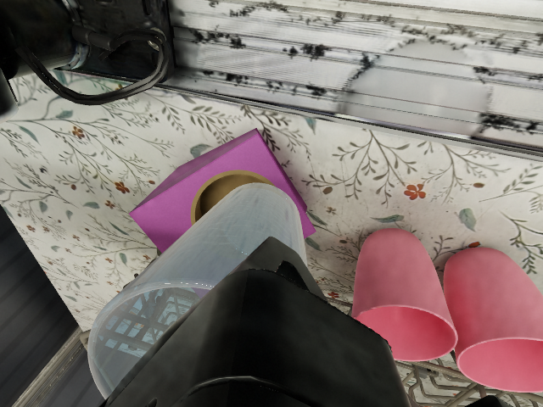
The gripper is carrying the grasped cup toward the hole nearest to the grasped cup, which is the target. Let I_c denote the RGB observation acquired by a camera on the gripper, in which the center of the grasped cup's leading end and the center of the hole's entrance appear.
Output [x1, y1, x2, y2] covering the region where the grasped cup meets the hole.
[130, 80, 340, 290]
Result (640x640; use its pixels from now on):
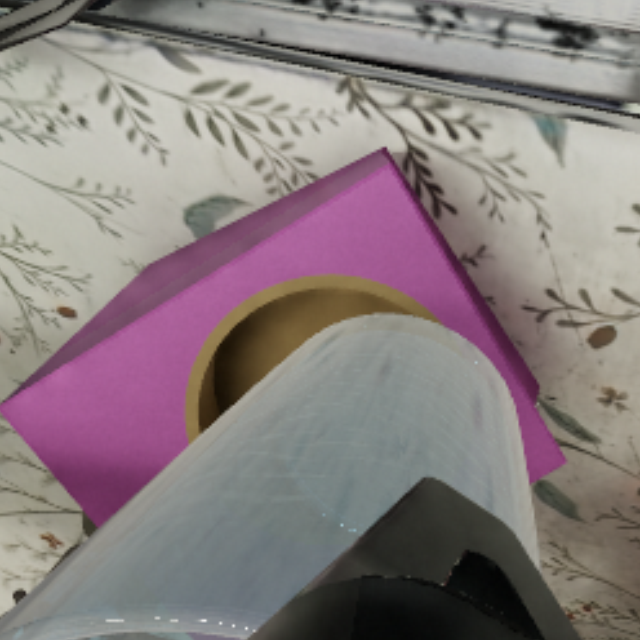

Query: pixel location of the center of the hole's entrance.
(332, 416)

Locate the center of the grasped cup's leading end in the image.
(392, 433)

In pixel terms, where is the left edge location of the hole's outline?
(199, 430)

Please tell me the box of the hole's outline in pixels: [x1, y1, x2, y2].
[198, 287, 462, 534]

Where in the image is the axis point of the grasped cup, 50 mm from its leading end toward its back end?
(358, 529)

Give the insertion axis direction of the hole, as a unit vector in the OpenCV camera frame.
[-0.11, -0.31, 0.95]

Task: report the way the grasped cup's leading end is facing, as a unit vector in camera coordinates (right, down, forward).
[0.10, -0.34, 0.93]

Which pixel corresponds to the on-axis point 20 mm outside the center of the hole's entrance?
(332, 443)

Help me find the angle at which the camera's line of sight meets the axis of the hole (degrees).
20 degrees

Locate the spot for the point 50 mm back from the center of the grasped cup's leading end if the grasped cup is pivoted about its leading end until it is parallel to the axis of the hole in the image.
(409, 520)

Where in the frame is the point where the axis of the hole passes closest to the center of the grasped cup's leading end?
(332, 436)

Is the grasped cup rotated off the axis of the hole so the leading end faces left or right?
Right

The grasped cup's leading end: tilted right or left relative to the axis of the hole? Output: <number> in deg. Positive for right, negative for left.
13

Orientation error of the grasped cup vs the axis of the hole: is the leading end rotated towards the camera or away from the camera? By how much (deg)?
Towards, 1 degree

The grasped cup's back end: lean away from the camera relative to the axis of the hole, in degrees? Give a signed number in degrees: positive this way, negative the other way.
1

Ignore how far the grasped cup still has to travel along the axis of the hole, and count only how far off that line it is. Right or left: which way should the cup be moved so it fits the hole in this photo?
left

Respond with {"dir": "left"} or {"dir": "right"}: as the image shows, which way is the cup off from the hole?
{"dir": "right"}
